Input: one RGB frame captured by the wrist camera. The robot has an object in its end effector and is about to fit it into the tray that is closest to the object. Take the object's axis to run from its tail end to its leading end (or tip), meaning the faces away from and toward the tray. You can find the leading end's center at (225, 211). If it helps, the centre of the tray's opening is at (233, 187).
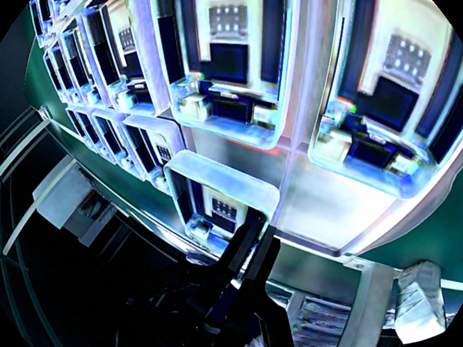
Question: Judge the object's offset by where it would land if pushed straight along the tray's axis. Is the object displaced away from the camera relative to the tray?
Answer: No
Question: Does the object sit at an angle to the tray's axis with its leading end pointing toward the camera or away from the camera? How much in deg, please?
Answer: Away, 3.6°
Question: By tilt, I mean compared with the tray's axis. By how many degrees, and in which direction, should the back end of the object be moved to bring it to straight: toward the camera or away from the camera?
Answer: 3.6°, away from the camera
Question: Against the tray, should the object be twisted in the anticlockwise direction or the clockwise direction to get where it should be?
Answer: anticlockwise
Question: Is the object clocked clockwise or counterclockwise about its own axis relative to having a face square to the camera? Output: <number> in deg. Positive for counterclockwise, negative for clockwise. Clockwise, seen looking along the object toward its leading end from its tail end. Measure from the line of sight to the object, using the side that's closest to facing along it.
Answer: 14.4
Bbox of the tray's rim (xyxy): [181, 121, 290, 232]
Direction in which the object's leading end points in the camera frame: [0.46, -0.64, 0.61]
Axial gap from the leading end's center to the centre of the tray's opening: 26.1 mm
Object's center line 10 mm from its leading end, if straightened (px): (218, 222)
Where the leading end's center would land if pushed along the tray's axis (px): (239, 187)
